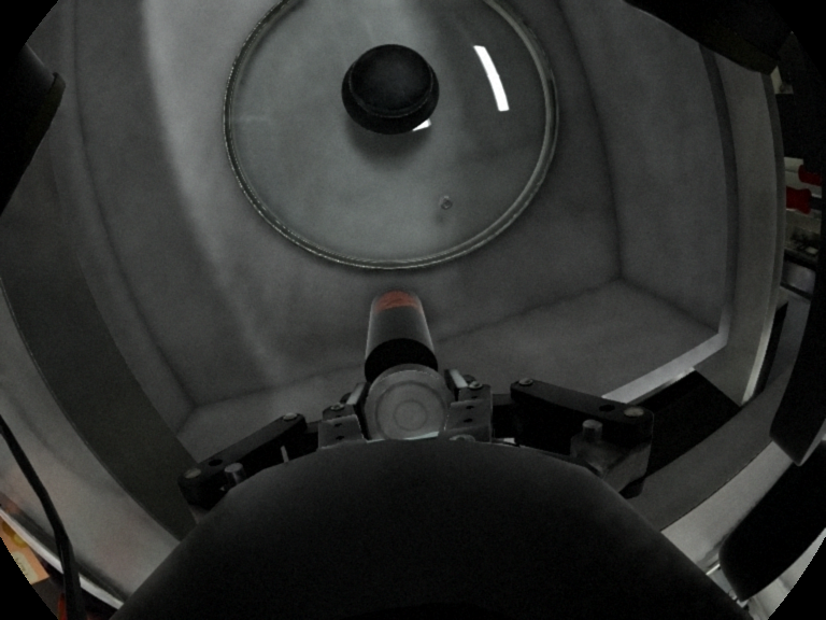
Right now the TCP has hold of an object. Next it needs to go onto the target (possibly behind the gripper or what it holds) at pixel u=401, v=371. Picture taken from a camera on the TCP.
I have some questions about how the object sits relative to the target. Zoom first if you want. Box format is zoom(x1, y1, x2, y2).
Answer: zoom(280, 290, 470, 480)
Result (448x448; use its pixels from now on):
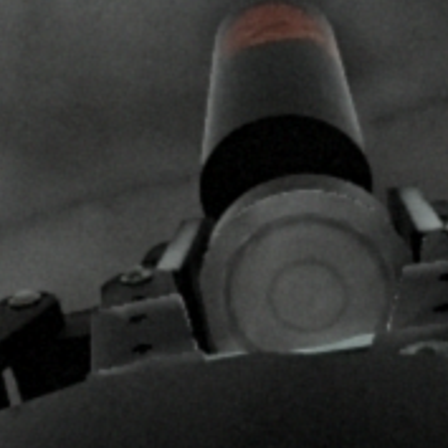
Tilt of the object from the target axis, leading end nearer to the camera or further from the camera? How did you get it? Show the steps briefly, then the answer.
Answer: If it were straight, the object would be seen about 39° from end-on
It's seen about 21° from end-on
Its rear end leans 39 - 21 = 18° nearer to the camera, so its leading end points further from the camera
Final answer: further
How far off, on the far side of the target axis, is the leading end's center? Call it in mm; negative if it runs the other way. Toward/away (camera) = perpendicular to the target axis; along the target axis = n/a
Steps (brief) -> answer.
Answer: Leading end at (307, 272), target at (286, 192)
Gap along the axis ≈ 29.4 mm
Pushed straight on, it lands at (298, 192)
Its miss has a component of 1.3 px further from the camera
Scale that way ≈ 3.64 px/mm
Offset = 1.3 / 3.64 = 0.4 mm
Final answer: 0.4
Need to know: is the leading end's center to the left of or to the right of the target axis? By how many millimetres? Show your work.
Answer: Leading end at (307, 272), target at (286, 192)
Gap along the axis ≈ 29.4 mm
Pushed straight on, it lands at (298, 192)
Its miss has a component of 11.8 px to the right
Scale that way ≈ 4.36 px/mm
Offset = 11.8 / 4.36 = 2.7 mm
Final answer: right, 2.7 mm
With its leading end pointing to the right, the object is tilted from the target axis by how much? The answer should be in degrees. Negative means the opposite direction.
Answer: 2
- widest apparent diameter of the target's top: 174 px
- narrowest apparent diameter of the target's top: 146 px
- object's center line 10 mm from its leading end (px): (307, 291)
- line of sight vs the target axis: 33 degrees
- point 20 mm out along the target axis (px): (290, 244)
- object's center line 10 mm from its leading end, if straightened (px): (310, 305)
